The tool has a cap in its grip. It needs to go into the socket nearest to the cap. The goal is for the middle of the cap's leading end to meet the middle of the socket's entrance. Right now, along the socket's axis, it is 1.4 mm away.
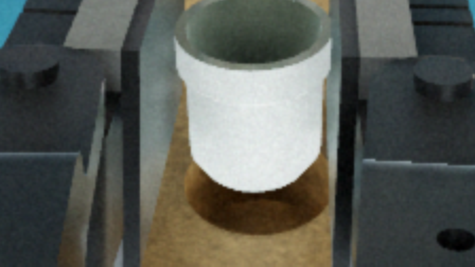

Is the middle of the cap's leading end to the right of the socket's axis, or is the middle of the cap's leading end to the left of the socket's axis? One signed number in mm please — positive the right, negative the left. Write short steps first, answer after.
Leading end at (255, 158), socket at (259, 181)
Gap along the axis ≈ 1.4 mm
Pushed straight in, it lands at (256, 167)
Its miss has a component of 3.8 px to the left
Scale that way ≈ 9.07 px/mm
Offset = 3.8 / 9.07 = 0.4 mm
Answer: -0.4

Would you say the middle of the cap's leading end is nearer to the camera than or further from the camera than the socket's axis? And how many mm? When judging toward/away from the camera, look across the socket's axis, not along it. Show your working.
Leading end at (255, 158), socket at (259, 181)
Gap along the axis ≈ 1.4 mm
Pushed straight in, it lands at (256, 167)
Its miss has a component of 13.8 px further from the camera
Scale that way ≈ 5.96 px/mm
Offset = 13.8 / 5.96 = 2.3 mm
Answer: 2.3 mm further

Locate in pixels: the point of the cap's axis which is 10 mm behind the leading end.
(255, 82)

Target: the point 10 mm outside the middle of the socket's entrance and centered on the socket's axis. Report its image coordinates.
(259, 109)

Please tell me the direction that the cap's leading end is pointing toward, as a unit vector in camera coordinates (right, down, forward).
[-0.03, 0.90, 0.42]

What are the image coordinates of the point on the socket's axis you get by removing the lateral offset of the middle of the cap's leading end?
(259, 172)

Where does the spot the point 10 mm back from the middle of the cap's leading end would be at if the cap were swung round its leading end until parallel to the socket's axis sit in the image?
(255, 85)
